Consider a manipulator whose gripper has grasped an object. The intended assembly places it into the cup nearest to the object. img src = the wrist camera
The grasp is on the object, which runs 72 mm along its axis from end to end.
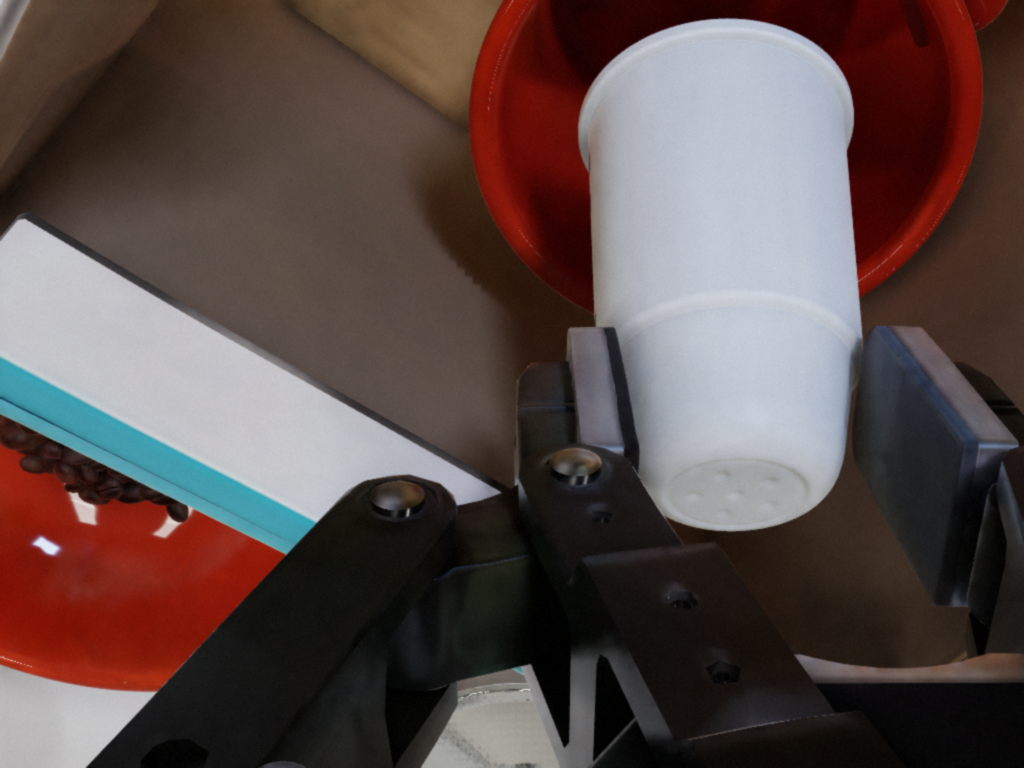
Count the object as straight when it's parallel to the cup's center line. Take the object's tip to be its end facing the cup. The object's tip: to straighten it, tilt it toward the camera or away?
Away, by 18°.
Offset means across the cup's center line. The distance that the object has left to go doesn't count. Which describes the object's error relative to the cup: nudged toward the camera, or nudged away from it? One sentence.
It's nudged toward the camera.
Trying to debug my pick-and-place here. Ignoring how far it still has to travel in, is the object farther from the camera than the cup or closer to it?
Closer
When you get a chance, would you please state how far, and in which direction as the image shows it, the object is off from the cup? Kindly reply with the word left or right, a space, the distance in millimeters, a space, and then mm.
left 0.7 mm
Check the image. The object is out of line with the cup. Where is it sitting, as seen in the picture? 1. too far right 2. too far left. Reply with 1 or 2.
2
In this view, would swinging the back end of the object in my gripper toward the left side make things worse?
Yes
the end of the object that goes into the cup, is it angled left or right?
right
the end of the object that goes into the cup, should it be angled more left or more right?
left
